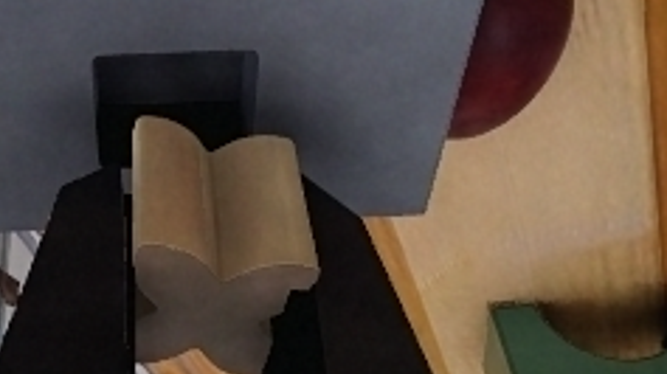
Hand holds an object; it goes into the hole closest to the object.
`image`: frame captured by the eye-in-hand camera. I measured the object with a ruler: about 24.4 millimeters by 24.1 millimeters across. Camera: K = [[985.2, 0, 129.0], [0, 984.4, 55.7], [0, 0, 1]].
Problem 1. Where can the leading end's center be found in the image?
[197, 184]
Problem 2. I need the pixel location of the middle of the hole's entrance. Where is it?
[175, 112]
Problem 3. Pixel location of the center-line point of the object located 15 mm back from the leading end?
[203, 258]
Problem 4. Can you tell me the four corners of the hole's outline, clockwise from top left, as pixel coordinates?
[90, 55], [260, 48], [251, 163], [99, 169]
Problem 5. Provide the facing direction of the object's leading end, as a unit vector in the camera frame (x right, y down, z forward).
[0.00, -0.59, 0.81]
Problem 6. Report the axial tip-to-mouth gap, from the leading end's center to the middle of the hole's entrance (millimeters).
13.6 mm
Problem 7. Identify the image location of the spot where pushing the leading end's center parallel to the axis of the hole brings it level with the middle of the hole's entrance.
[191, 121]
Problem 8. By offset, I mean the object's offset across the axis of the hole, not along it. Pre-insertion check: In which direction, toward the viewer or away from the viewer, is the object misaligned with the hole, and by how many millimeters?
Away from the viewer, 2.4 mm
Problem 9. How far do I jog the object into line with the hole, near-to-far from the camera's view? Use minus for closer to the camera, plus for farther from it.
-2.4 mm
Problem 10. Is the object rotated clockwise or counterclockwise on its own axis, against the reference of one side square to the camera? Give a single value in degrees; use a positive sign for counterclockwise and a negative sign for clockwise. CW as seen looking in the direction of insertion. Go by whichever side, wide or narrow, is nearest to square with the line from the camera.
-17
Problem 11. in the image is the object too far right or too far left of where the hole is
too far right
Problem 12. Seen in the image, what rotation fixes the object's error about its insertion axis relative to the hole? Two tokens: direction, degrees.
anticlockwise 13
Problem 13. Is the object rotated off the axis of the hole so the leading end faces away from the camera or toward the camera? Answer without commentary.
Away
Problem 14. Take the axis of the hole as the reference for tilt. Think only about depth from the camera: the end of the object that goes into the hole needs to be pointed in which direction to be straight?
Toward the camera
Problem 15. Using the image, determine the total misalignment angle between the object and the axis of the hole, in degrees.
6 degrees
